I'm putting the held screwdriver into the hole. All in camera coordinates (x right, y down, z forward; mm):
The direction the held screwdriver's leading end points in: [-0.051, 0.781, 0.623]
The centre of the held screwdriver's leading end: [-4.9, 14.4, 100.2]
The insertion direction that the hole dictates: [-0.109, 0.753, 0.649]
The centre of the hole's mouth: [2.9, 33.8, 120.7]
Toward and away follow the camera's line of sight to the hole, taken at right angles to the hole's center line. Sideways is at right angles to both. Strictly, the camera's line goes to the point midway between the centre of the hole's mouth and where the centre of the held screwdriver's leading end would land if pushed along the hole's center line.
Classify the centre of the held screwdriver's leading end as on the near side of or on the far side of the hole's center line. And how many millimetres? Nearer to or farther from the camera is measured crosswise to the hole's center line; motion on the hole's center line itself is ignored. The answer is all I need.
Near side, 4 mm
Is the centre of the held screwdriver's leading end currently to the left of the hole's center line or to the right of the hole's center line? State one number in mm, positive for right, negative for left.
-10
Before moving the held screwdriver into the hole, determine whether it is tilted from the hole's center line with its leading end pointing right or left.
Right
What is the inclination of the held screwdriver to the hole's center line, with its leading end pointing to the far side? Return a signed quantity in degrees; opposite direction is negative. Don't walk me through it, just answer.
-2
